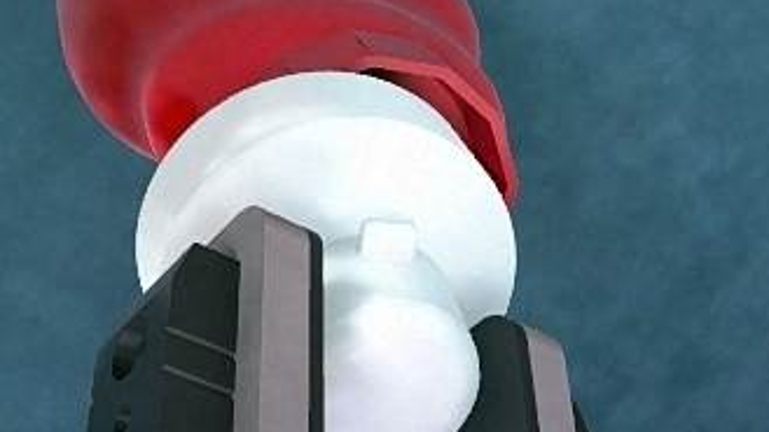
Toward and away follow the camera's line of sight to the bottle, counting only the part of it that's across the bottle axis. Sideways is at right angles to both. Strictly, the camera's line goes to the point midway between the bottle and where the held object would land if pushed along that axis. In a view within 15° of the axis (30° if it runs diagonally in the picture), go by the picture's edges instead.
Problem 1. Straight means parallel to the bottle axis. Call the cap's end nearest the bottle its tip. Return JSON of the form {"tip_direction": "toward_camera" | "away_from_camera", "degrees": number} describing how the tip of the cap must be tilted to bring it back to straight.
{"tip_direction": "away_from_camera", "degrees": 7}

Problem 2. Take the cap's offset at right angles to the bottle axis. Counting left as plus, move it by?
-9 mm
